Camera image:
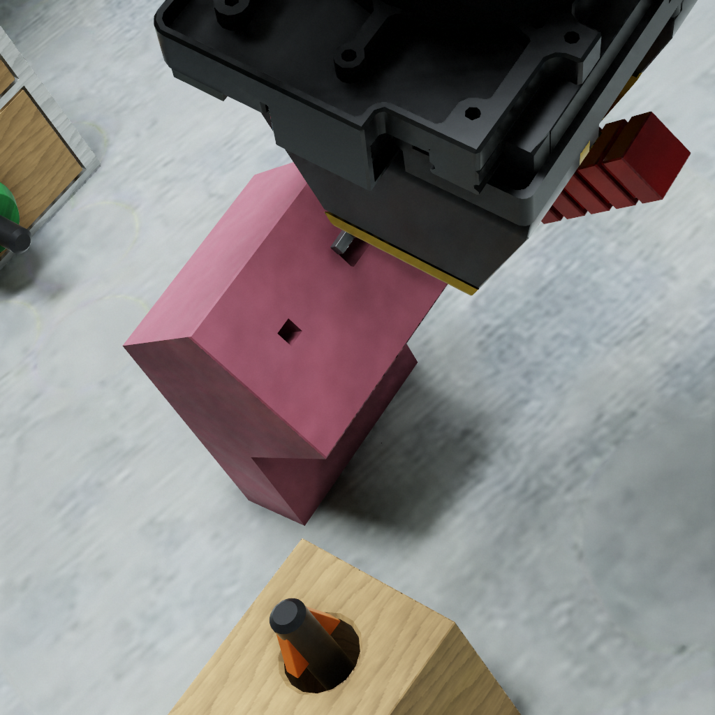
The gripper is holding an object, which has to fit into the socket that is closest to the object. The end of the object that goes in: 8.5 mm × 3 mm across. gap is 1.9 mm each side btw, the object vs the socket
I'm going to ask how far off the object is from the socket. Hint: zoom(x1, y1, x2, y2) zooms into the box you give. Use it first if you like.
zoom(280, 150, 420, 290)
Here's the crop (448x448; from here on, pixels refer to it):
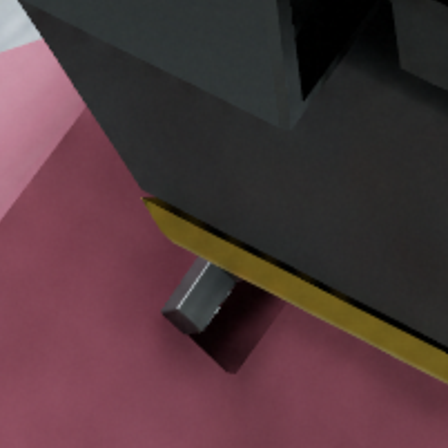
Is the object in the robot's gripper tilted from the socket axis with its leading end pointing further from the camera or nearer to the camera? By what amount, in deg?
0°
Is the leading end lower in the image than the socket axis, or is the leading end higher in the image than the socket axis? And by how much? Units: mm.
higher, 1.3 mm
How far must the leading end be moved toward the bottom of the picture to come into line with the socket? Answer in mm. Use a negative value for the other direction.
1.3
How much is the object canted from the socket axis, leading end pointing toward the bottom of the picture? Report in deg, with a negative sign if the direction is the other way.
0
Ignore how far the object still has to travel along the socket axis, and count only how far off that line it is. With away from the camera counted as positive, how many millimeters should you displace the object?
4.1 mm
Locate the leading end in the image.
(200, 283)
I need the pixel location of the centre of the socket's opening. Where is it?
(245, 289)
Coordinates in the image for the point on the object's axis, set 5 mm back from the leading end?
(231, 276)
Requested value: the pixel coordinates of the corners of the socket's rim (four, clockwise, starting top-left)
(258, 202), (317, 260), (232, 378), (171, 320)
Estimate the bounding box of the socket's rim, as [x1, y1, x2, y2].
[171, 202, 317, 378]
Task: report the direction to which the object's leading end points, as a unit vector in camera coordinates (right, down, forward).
[-0.48, 0.05, 0.87]
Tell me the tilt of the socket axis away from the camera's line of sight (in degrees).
29°
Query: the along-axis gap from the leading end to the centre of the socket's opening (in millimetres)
0.4 mm
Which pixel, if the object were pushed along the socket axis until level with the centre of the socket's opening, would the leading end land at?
(197, 283)
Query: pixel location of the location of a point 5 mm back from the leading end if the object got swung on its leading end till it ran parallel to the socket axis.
(230, 276)
